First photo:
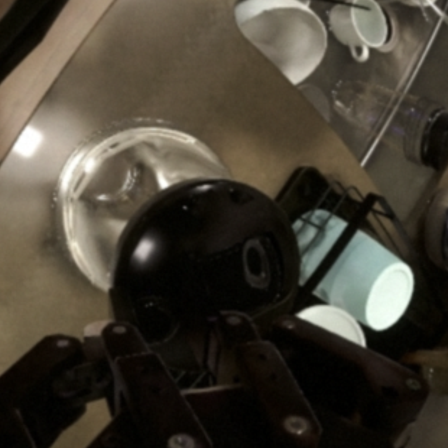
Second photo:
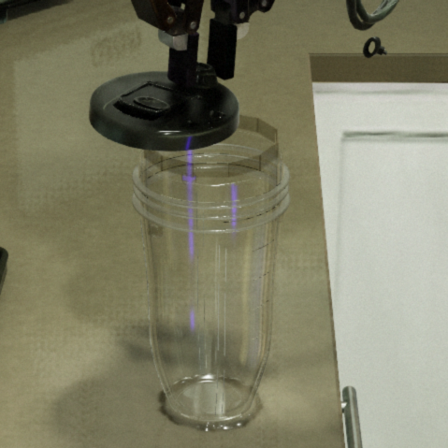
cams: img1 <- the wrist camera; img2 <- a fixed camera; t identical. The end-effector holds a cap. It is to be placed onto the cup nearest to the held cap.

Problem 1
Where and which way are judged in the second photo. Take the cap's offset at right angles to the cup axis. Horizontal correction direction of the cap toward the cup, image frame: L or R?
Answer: R
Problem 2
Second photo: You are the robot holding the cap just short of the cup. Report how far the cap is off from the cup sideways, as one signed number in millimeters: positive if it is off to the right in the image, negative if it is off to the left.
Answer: -30 mm
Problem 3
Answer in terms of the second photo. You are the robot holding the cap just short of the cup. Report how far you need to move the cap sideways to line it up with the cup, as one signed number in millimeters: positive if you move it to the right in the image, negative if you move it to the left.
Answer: +30 mm
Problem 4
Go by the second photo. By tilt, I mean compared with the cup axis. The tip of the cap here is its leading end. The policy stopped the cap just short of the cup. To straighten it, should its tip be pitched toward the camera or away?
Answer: Its tip should be pitched toward the camera.
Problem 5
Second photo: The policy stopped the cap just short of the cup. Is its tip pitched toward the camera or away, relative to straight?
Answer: Its tip is pitched away from the camera.
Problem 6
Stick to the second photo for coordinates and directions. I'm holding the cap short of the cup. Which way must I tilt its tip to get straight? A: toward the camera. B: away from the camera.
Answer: A
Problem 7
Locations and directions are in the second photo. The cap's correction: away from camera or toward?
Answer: Toward the camera.
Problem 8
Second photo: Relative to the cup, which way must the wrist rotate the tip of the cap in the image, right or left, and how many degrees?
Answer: Right, 3 degrees
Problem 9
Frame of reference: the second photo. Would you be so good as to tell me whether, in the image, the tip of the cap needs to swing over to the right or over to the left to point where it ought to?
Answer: It needs to swing 3° over to the right.
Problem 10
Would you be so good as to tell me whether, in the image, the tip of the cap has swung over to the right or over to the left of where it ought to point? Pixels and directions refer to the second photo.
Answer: It has swung 3° over to the left.
